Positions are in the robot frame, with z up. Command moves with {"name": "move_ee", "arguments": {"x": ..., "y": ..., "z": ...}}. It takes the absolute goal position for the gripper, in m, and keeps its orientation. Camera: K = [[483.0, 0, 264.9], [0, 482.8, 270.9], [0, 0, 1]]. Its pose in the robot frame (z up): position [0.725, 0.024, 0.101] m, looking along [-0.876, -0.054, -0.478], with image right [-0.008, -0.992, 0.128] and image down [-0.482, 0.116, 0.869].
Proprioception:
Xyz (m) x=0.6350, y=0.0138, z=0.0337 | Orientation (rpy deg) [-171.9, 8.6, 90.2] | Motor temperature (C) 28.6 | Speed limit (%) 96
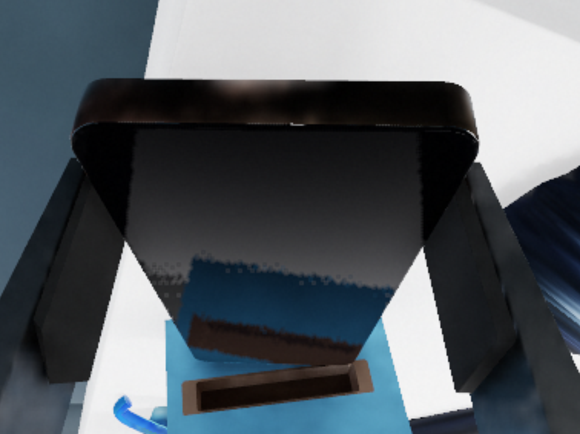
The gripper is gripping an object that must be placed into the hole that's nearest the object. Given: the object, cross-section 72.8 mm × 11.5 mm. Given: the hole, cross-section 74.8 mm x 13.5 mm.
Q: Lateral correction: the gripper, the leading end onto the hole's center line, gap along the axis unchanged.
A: {"name": "move_ee", "arguments": {"x": 0.6350, "y": 0.0143, "z": 0.0489}}

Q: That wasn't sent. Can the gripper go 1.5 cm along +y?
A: {"name": "move_ee", "arguments": {"x": 0.6350, "y": 0.0288, "z": 0.0337}}

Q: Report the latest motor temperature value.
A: 28.6 C
